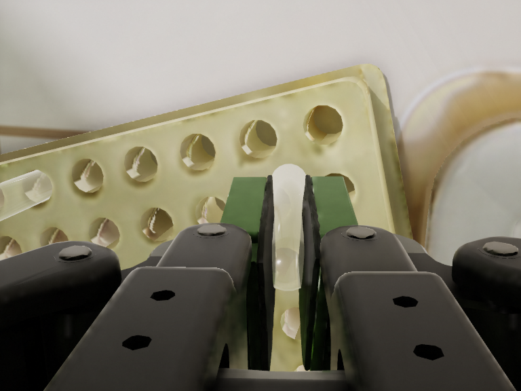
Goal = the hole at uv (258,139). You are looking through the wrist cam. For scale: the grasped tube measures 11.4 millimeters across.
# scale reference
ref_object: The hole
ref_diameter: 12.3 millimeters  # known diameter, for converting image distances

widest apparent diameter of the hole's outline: 39 px
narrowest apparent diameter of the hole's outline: 37 px
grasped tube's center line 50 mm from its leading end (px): (288, 235)
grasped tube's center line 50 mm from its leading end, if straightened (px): (247, 232)
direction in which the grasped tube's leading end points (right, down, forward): [0.05, -0.27, 0.96]
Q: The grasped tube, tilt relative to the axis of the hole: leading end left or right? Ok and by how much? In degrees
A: left, 11 degrees
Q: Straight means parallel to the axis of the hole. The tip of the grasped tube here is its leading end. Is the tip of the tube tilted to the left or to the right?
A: The tip is tilted to the left.
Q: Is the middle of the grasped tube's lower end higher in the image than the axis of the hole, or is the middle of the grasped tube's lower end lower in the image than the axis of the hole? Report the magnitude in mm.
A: lower, 12.2 mm
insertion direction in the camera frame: [0.24, -0.26, 0.94]
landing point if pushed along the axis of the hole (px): (291, 178)
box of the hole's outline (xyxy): [239, 119, 277, 157]
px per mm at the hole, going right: 3.1
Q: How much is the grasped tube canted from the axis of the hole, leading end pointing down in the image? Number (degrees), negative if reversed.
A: 0
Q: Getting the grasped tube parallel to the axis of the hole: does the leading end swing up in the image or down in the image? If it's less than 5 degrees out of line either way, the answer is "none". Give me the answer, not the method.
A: none
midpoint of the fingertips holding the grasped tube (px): (287, 225)
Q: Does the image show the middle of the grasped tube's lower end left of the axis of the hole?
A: no
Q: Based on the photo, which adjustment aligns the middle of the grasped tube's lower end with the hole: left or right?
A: left
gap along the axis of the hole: 3.6 mm
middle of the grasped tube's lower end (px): (289, 181)
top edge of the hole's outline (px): (258, 119)
